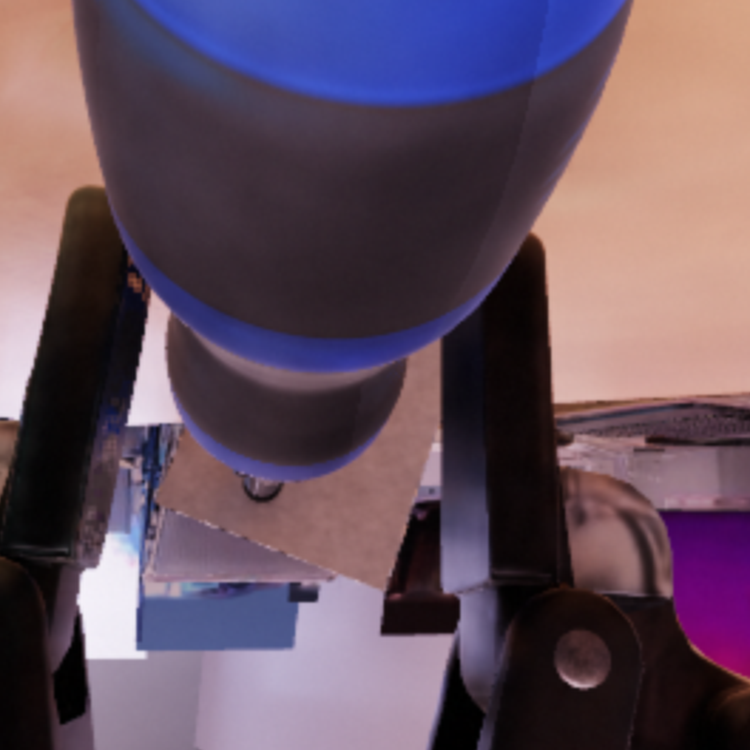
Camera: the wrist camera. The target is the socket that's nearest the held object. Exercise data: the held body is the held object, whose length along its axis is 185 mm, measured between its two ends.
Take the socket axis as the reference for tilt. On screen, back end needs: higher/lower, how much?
Lower, 9°
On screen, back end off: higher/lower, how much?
Higher, 9°
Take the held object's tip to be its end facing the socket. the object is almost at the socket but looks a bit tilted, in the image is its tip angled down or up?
its tip is angled down.
